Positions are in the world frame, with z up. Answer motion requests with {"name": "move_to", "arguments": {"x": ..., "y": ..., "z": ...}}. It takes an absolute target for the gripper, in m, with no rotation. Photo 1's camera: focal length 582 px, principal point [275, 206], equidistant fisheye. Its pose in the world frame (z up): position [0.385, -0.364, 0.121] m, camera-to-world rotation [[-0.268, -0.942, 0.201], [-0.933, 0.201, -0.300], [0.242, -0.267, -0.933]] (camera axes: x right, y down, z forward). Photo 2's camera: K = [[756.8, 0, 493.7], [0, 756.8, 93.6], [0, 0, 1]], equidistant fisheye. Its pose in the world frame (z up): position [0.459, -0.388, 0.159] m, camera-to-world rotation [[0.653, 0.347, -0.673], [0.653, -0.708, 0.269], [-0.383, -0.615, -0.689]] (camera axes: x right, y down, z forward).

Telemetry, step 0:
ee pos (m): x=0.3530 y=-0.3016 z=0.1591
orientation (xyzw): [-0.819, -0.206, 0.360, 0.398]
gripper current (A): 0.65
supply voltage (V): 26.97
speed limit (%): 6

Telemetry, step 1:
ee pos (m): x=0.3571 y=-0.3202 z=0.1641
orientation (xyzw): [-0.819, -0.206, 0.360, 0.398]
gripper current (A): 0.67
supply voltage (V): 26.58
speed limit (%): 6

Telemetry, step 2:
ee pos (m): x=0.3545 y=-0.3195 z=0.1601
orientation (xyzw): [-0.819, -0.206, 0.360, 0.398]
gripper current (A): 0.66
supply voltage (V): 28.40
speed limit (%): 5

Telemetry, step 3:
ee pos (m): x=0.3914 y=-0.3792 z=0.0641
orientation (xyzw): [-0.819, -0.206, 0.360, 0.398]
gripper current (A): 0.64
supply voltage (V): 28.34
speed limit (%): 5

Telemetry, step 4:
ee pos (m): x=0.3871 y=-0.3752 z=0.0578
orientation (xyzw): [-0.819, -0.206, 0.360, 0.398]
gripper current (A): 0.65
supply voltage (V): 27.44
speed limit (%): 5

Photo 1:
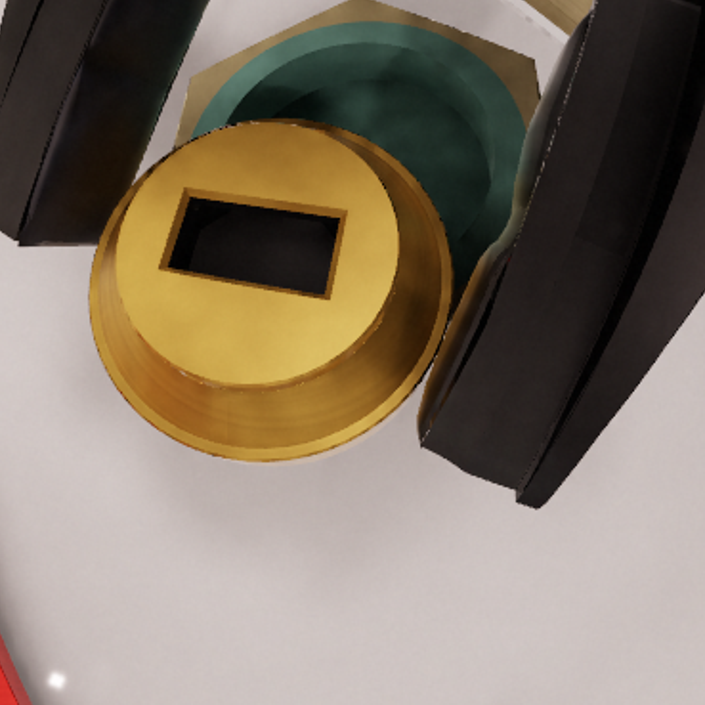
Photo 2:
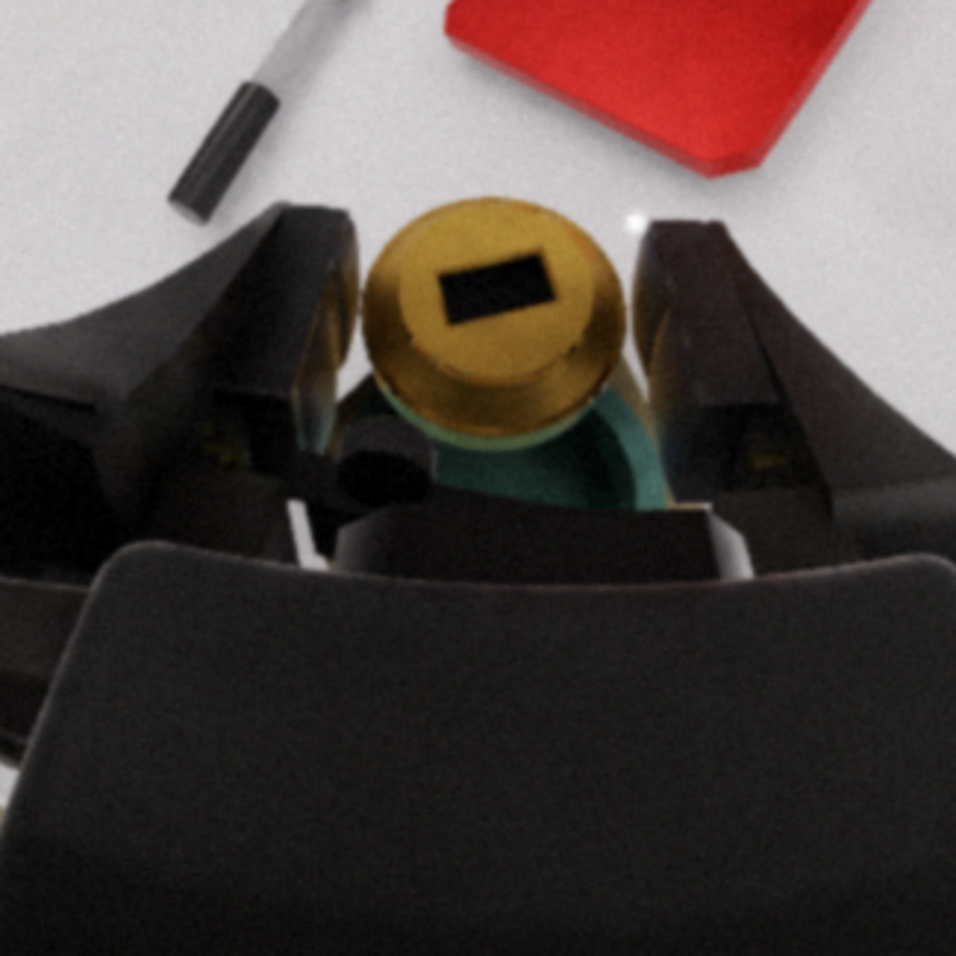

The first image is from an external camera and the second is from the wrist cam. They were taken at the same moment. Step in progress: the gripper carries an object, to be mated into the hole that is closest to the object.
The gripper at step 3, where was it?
x=0.3914 y=-0.3792 z=0.0641
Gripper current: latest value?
0.65 A
